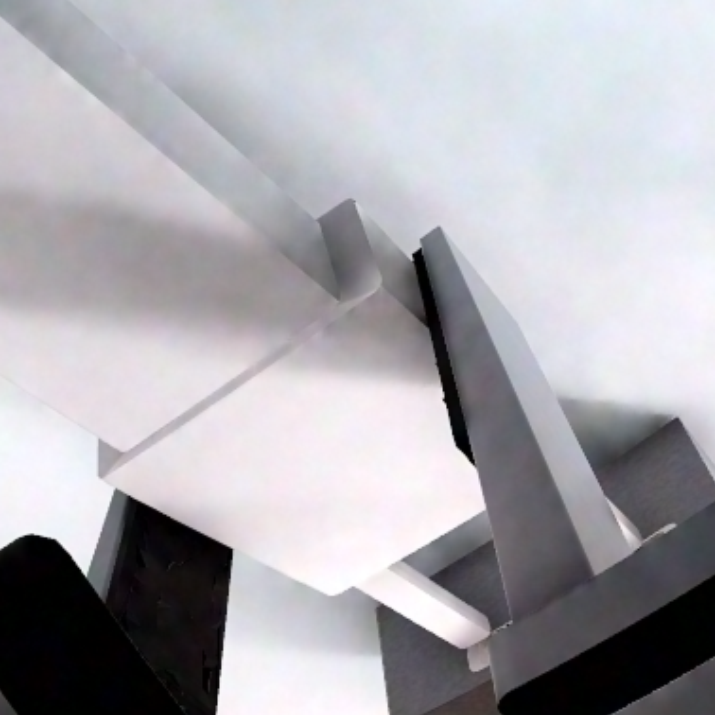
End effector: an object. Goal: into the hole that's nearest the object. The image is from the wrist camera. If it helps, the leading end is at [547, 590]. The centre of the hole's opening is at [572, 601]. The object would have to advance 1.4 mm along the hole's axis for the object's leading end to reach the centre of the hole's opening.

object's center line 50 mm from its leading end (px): [427, 507]
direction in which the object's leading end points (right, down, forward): [0.63, 0.59, 0.50]
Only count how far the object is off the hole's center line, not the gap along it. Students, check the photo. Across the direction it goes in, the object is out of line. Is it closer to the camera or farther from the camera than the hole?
Farther
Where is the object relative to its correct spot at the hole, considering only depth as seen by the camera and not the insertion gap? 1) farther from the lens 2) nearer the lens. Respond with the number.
1
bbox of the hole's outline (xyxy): [476, 528, 674, 667]
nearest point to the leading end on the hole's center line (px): [569, 598]
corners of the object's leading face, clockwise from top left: [454, 630], [635, 523], [645, 544], [461, 652]
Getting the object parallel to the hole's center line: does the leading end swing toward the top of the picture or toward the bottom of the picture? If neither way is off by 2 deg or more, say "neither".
down
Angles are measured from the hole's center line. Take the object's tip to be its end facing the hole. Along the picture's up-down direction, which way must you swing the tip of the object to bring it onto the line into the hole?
Downward
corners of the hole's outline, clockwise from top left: [476, 642], [663, 528], [674, 552], [481, 667]
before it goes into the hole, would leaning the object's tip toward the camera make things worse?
no
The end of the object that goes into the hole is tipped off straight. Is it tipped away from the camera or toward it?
away
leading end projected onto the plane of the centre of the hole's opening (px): [550, 593]
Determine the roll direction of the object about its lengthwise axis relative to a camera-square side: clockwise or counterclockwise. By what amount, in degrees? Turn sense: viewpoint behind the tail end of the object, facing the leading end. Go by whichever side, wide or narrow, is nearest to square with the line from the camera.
clockwise, 28 deg
